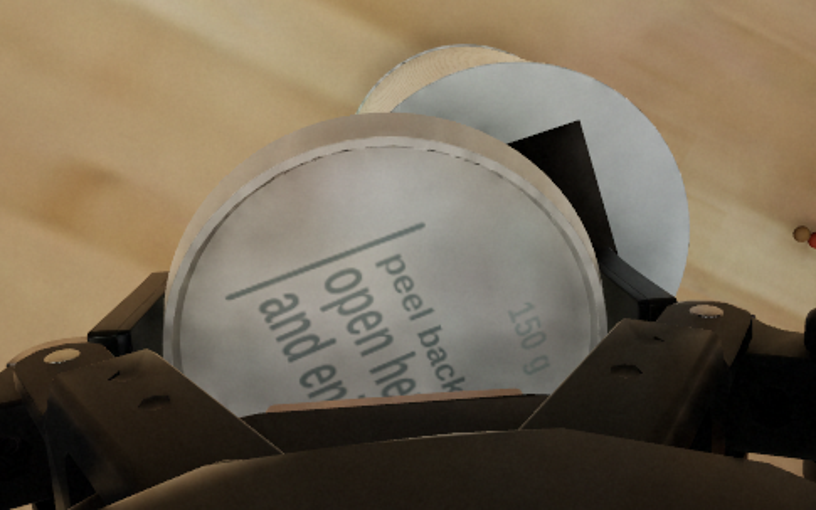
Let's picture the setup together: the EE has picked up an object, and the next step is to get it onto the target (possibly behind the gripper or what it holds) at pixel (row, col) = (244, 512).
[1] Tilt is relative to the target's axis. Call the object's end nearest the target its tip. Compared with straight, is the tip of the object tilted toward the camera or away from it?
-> The tip is tilted 4° toward the camera.
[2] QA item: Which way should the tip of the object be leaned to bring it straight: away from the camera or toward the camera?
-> The tip should be leaned 4° away from the camera.
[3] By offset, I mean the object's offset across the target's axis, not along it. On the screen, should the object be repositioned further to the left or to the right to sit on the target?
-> It should be repositioned further to the right.
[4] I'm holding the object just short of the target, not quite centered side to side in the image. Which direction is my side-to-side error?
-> Leftward.
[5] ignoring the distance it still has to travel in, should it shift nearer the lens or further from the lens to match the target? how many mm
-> nearer the lens, 1 mm
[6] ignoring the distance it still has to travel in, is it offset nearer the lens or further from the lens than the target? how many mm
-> further from the lens, 1 mm
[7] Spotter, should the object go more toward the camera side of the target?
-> Yes
